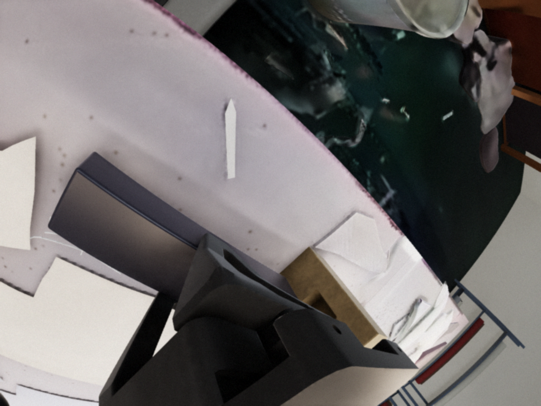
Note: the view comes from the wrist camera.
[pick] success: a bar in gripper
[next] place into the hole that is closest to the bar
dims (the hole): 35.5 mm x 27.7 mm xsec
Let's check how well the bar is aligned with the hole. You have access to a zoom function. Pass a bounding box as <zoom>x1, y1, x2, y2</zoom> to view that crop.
<zoom>80, 126, 360, 406</zoom>
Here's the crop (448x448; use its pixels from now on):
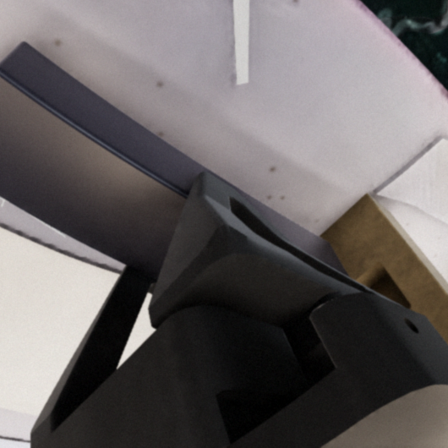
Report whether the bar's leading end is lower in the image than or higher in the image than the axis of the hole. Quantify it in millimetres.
1 mm higher
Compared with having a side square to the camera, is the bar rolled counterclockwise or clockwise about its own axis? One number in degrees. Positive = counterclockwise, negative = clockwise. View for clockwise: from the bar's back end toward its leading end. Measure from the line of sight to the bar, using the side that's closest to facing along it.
-31
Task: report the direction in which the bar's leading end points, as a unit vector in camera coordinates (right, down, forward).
[0.65, 0.54, 0.53]
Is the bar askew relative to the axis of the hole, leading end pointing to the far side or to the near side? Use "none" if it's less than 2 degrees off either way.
near side
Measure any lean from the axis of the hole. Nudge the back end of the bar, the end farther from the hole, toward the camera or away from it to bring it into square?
Toward the camera
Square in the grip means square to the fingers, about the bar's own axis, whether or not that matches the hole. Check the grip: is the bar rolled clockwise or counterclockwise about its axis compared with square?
clockwise
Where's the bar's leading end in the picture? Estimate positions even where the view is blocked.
(313, 287)
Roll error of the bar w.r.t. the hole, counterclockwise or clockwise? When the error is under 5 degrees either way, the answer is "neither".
neither
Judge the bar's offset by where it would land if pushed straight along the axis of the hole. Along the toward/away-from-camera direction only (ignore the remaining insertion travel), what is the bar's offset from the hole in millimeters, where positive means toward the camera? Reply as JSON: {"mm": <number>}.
{"mm": -19}
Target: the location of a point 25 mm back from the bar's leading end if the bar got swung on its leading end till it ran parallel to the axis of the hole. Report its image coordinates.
(277, 271)
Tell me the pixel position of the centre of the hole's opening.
(363, 308)
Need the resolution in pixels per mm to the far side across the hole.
2.0
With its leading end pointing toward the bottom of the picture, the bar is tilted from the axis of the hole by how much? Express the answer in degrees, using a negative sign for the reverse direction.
1
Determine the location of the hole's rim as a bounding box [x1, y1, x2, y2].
[320, 260, 412, 357]
